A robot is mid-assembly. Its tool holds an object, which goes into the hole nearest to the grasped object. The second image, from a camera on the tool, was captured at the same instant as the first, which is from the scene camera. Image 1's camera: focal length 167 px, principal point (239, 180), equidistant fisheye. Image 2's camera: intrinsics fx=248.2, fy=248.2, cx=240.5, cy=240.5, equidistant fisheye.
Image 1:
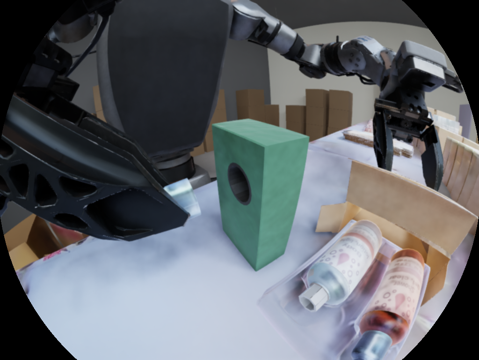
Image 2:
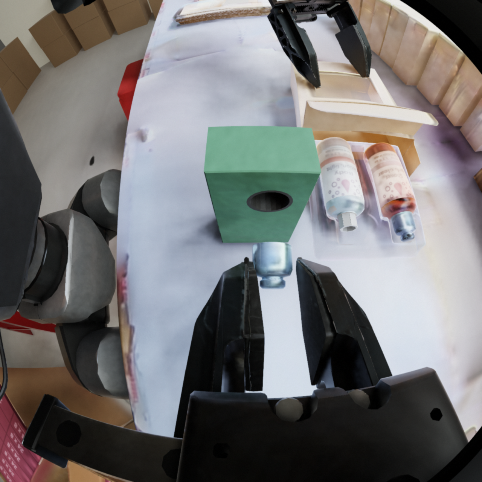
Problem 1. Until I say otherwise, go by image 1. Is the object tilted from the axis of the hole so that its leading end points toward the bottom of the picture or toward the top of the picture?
Up

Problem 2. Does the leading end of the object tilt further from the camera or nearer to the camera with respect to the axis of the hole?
Nearer

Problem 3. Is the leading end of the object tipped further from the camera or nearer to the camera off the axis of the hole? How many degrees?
Nearer, 3°

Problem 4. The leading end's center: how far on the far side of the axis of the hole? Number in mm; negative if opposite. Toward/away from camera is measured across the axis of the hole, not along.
-0.9

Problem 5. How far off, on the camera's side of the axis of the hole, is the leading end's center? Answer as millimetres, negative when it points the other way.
0.9
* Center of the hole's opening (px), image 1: (238, 184)
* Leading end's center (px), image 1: (193, 196)
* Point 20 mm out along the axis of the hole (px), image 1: (200, 197)
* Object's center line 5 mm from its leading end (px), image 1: (183, 200)
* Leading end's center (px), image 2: (272, 246)
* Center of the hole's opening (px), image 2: (269, 202)
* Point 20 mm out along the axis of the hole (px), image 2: (271, 241)
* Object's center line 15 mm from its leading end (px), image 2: (272, 280)
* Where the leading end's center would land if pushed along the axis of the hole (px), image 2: (269, 200)
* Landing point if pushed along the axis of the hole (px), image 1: (238, 181)
